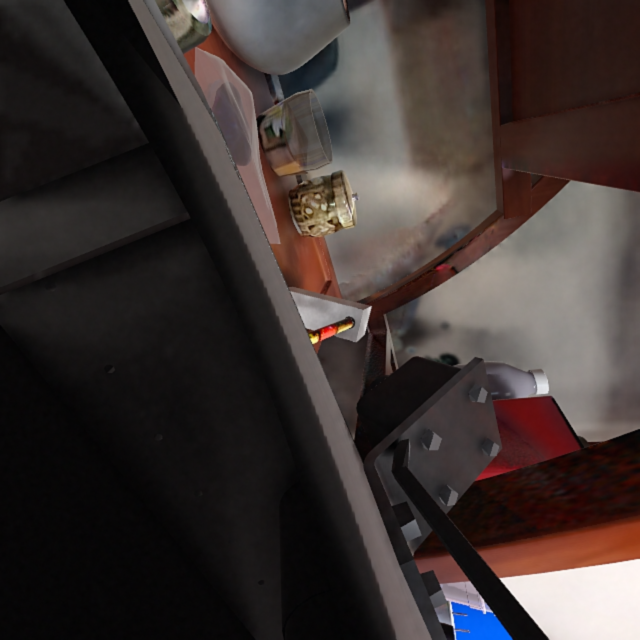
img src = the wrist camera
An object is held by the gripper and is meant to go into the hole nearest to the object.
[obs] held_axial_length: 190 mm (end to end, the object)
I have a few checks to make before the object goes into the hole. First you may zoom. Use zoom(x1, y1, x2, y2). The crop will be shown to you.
zoom(300, 270, 400, 370)
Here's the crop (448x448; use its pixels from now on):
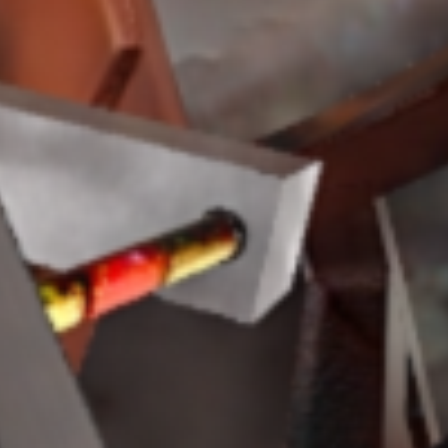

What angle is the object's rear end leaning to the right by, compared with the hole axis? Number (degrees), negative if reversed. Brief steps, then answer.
Leading end at (222, 234)
30 mm back along its center line: (104, 282)
If it were straight, that would be at (175, 260)
The difference has a component of 75.3 px to the left
At about 7.16 px/mm, that's 75.3 / 7.16 = 10.5 mm
Its rear end leans asin(10.5 / 30) = 20° that way, so its leading end points to the right
So: -20

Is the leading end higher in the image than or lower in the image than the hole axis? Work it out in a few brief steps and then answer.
Leading end at (222, 234), hole at (219, 235)
Gap along the axis ≈ 15.7 mm
Pushed straight in, it lands at (241, 223)
Its miss has a component of 12.8 px toward the top of the picture
Scale that way ≈ 6.03 px/mm
Offset = 12.8 / 6.03 = 2.1 mm
So: Higher

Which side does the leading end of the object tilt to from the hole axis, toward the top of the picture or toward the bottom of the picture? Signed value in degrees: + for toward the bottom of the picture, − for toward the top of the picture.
-7

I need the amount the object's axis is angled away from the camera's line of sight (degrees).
35

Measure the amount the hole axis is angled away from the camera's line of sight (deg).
14
